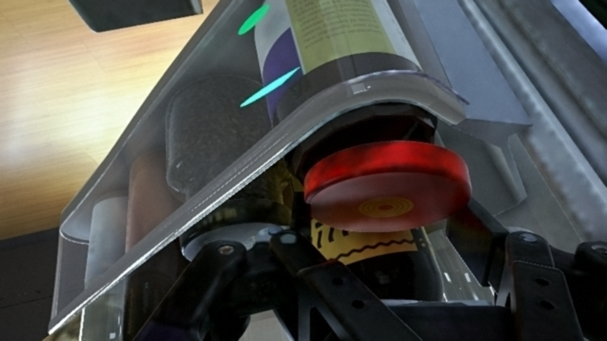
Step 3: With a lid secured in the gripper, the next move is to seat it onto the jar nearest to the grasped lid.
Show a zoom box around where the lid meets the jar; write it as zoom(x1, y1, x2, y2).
zoom(260, 40, 530, 310)
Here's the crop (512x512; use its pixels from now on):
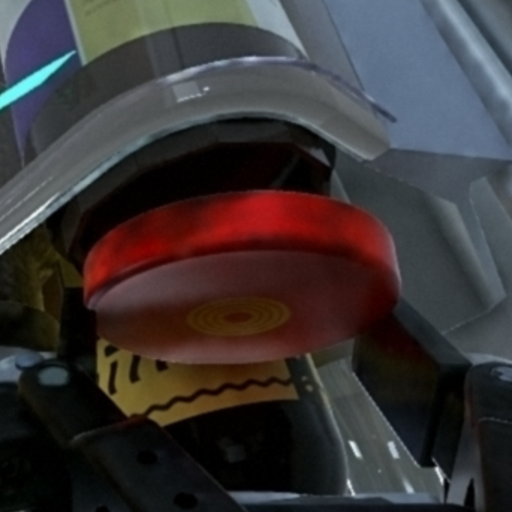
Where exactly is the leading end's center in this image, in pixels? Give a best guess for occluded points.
(232,269)
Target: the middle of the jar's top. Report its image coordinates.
(200,231)
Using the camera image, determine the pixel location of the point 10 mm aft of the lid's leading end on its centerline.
(237,313)
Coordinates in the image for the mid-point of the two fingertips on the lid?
(219,318)
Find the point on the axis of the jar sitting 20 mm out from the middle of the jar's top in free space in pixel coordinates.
(230,314)
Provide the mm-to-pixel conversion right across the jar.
4.8
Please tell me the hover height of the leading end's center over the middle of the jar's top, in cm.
0.8
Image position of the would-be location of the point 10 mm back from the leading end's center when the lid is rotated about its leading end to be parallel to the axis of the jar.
(247,311)
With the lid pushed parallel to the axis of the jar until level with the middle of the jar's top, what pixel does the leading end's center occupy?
(221,239)
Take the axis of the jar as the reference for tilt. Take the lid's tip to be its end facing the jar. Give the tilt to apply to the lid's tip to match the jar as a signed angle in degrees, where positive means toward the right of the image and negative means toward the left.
-12°
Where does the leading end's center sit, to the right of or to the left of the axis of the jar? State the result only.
Right
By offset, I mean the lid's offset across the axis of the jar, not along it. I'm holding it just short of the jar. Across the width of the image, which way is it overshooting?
To the right.
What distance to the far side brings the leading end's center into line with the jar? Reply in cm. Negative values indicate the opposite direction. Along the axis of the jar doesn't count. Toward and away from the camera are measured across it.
-0.7
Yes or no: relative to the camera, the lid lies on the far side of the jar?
Yes
